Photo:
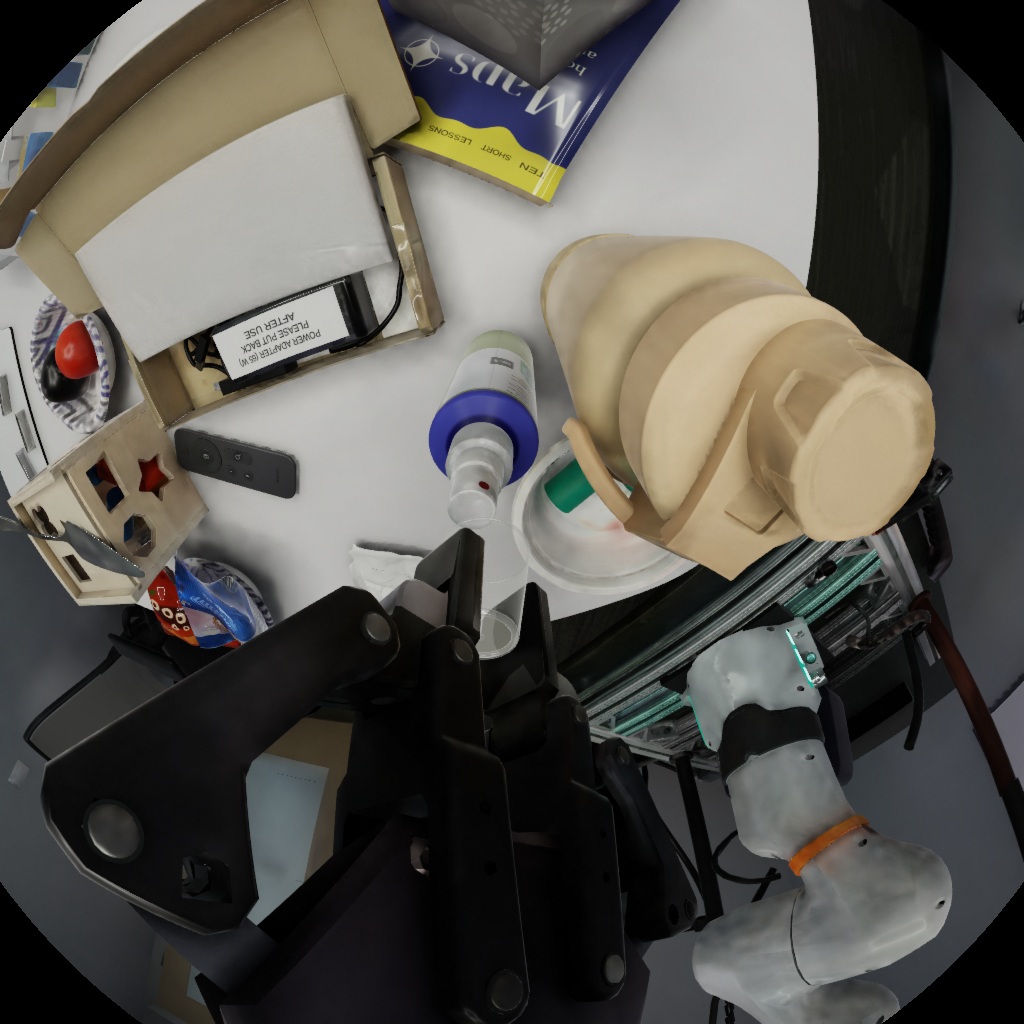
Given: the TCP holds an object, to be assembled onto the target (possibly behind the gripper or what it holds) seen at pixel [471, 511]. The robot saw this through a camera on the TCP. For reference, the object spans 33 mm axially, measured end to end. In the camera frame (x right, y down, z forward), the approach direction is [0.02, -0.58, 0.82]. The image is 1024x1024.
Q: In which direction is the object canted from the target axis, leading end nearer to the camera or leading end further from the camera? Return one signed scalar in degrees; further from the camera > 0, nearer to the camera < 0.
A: -1
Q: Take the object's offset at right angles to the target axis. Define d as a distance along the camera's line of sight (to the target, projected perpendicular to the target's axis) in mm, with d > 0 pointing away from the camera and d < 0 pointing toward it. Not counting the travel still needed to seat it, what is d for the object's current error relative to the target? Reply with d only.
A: -2.6
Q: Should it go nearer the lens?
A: No
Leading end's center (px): (486, 551)
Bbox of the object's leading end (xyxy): [442, 516, 530, 582]
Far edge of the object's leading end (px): (481, 582)
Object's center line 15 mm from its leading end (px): (482, 586)
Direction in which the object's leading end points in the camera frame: [0.02, -0.59, 0.80]
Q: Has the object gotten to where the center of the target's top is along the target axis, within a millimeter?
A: No
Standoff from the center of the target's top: 23.8 mm
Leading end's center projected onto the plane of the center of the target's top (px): (490, 507)
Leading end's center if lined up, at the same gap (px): (464, 555)
